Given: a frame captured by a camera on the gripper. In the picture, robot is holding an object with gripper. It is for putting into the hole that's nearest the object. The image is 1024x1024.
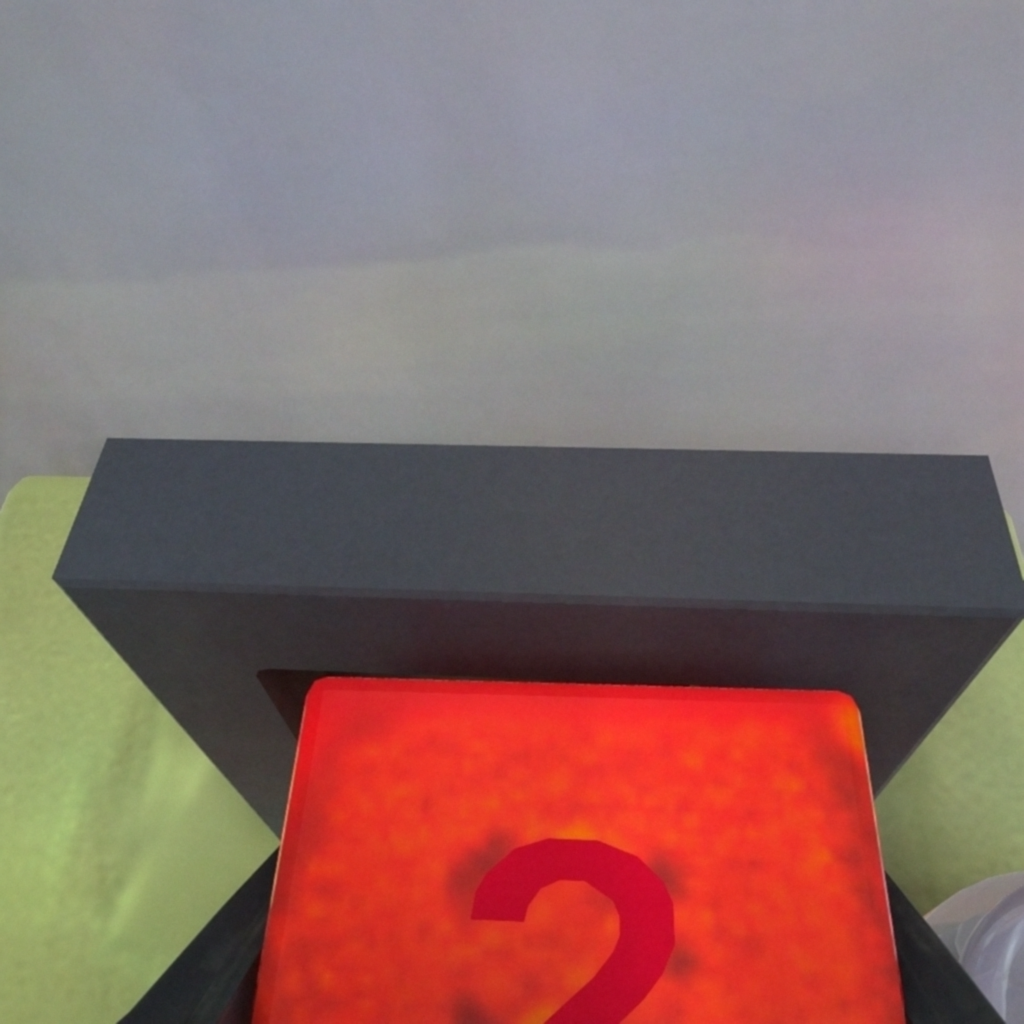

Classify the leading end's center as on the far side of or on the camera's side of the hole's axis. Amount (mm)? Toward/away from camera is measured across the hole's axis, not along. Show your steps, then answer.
Leading end at [575, 760], hole at [496, 761]
Gap along the axis ≈ 7.3 mm
Pushed straight in, it lands at [577, 710]
Its miss has a component of 55.6 px towards the camera
Scale that way ≈ 2.45 px/mm
Offset = 55.6 / 2.45 = 22.7 mm
=> camera's side, 22.7 mm

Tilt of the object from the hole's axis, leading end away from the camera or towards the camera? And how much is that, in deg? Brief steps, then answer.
If it were straight, the object would be seen about 70° from end-on
It's seen about 73° from end-on
Its back end leans 73 - 70 = 3° away from the camera, so its leading end points towards the camera
=> towards, 3 deg

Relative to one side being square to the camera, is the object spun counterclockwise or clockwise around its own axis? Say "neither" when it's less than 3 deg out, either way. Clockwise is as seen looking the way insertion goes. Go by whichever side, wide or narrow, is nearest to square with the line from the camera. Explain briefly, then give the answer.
Across its leading end, its midline runs from [359, 753] to [799, 767]
Square to the camera, that would run from [359, 753] to [799, 767]
So it's rolled about 0°
=> neither
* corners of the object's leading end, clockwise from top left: [309, 668], [856, 683], [760, 824], [392, 810]
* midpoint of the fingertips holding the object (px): [574, 829]
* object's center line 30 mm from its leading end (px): [572, 1003]
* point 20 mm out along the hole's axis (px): [486, 889]
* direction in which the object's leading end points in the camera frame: [0.05, -0.85, 0.53]
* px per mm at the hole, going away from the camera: 2.2
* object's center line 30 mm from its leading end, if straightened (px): [569, 1002]
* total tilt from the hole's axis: 3 deg
